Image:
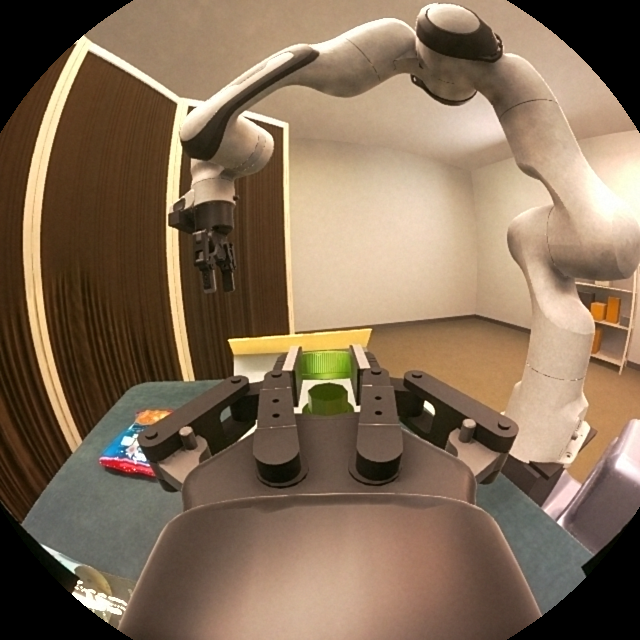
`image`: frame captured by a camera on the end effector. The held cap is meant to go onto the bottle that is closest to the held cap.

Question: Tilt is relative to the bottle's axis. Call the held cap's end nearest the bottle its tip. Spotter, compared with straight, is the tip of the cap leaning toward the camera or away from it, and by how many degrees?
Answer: Toward the camera, 26°
